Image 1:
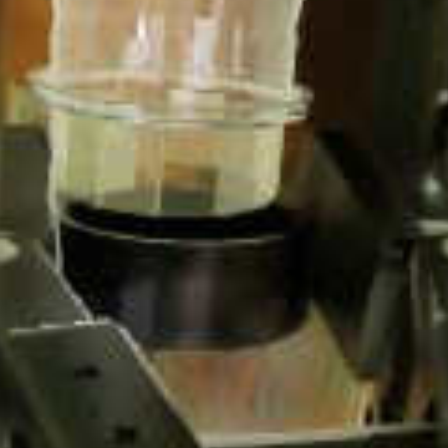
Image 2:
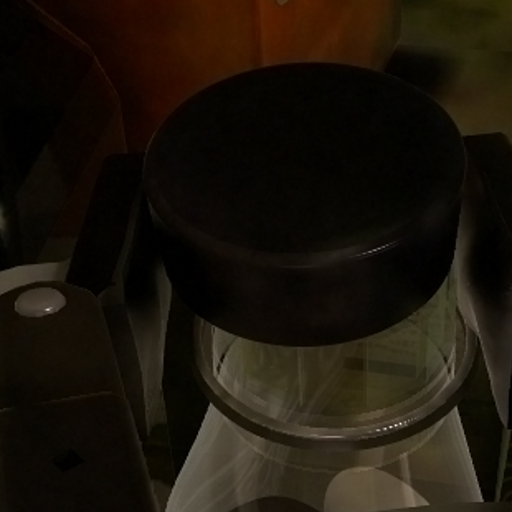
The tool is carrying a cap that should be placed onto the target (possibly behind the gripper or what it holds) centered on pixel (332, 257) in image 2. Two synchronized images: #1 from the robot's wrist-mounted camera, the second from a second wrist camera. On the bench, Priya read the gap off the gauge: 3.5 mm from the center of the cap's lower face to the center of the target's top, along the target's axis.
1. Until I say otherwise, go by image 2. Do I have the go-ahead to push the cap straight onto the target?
No. Swing the cap's back end 2° right and 3° away from the camera, pivoting on its leading end. Move the cap 3 mm right and 1 mm away from the camera. Then guide it straight on.

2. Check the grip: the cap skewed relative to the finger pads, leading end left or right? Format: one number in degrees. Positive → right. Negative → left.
1

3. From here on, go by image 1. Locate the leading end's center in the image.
(182, 211)

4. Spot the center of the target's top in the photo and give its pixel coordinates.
(161, 186)

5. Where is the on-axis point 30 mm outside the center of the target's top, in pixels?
(142, 376)

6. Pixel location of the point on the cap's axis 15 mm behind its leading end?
(177, 309)

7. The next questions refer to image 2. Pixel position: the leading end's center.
(307, 240)

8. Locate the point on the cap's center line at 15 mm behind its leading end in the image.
(301, 150)

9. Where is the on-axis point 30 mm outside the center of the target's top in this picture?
(332, 61)

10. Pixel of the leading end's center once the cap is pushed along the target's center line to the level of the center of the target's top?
(308, 261)

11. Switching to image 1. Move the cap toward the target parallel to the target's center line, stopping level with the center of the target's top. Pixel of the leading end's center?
(184, 188)
